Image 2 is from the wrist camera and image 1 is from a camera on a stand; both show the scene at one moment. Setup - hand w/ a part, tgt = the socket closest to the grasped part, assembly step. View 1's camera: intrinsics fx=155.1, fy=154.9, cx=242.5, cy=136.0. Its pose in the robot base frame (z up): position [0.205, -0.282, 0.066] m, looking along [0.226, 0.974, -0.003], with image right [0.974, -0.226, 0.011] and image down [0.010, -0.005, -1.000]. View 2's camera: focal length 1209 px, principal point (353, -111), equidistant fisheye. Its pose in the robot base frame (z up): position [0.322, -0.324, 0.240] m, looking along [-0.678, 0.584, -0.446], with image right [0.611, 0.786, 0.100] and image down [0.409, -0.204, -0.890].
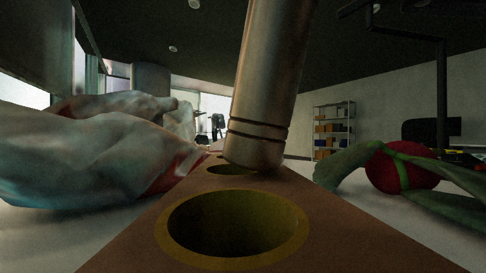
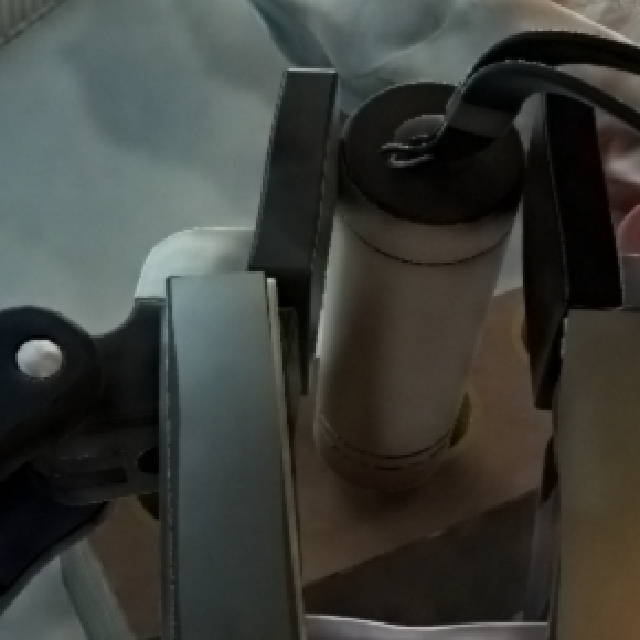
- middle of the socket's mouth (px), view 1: (233, 168)
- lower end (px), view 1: (250, 161)
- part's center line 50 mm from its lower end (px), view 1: (274, 40)
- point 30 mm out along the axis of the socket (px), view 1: (234, 108)
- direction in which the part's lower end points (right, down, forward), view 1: [-0.19, 0.97, 0.12]
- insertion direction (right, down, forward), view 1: [-0.01, 1.00, 0.00]
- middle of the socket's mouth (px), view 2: (406, 406)
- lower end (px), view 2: (381, 433)
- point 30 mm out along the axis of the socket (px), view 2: (427, 305)
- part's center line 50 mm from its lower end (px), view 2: (407, 297)
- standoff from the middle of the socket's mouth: 5.4 mm
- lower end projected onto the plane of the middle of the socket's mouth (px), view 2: (378, 450)
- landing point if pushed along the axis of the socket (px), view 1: (250, 173)

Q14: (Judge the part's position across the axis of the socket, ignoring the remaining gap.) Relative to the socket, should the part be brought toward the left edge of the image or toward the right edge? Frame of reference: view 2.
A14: It should be brought toward the right edge.

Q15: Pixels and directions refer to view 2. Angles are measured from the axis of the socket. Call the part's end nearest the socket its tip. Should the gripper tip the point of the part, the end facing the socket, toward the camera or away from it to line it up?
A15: Toward the camera

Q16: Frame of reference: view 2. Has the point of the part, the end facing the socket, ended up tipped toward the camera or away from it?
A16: Away from it

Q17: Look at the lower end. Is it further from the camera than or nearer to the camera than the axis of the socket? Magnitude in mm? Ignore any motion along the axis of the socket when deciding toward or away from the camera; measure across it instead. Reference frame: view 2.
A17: nearer, 12.5 mm

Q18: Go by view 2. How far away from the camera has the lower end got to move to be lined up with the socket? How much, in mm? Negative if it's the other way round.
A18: +12.5
